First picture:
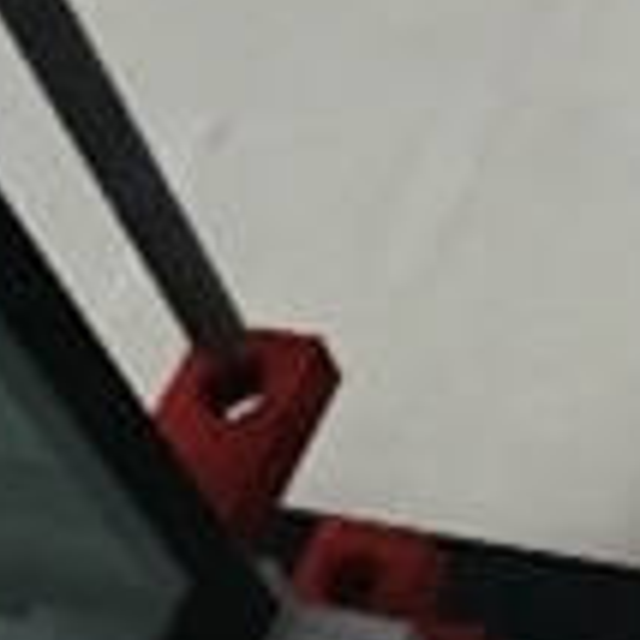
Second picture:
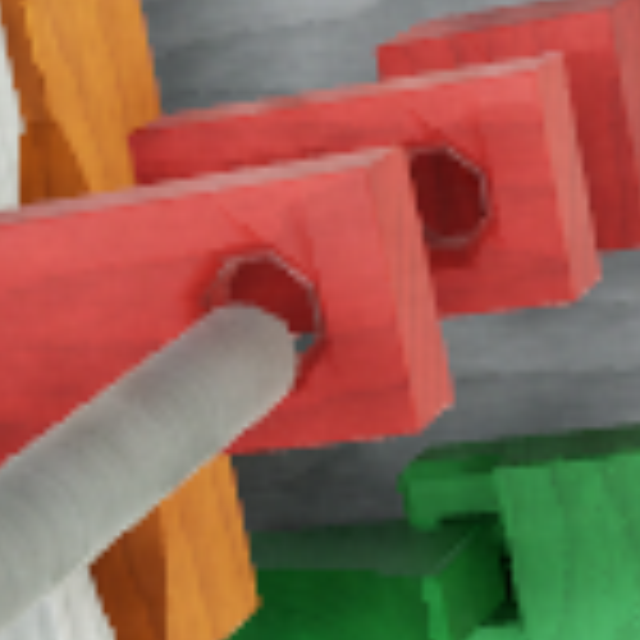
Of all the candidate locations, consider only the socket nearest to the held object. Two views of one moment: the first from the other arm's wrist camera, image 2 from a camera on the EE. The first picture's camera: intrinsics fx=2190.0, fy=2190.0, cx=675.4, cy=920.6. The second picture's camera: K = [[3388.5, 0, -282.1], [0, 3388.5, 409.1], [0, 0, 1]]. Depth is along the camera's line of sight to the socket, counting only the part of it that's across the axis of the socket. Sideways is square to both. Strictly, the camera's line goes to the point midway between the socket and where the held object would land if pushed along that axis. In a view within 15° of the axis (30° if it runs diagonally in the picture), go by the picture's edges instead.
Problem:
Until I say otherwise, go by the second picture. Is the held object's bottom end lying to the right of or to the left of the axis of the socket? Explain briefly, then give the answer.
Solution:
Leading end at (269, 337), socket at (251, 320)
Gap along the axis ≈ 2.9 mm
Pushed straight in, it lands at (282, 328)
Its miss has a component of 31.9 px to the right
Scale that way ≈ 13.06 px/mm
Offset = 31.9 / 13.06 = 2.4 mm
=> Right
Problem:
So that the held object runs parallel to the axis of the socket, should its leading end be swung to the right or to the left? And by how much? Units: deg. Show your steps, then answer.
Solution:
Leading end at (269, 337)
30 mm back along its center line: (123, 451)
If it were straight, that would be at (116, 445)
The difference has a component of 7.4 px to the right
At about 14.48 px/mm, that's 7.4 / 14.48 = 0.5 mm
Its rear end leans asin(0.5 / 30) = 1° that way, so its leading end points to the left
=> 1 degree right
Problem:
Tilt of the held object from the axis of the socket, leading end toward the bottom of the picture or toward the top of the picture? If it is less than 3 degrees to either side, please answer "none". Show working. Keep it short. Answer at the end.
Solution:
Leading end at (269, 337)
30 mm back along its center line: (123, 451)
If it were straight, that would be at (116, 445)
The difference has a component of 5.0 px toward the bottom of the picture
At about 14.61 px/mm, that's 5.0 / 14.61 = 0.3 mm
Its rear end leans asin(0.3 / 30) = 1° that way, so its leading end points toward the top of the picture
=> none
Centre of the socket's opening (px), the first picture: (229, 387)
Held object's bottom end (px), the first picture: (232, 360)
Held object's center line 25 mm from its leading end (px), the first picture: (157, 226)
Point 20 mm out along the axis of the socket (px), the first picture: (167, 285)
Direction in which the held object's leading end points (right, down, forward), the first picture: [0.22, 0.47, 0.86]
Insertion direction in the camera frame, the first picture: [0.23, 0.46, 0.86]
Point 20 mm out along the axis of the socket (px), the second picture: (153, 388)
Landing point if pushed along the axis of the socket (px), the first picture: (241, 375)
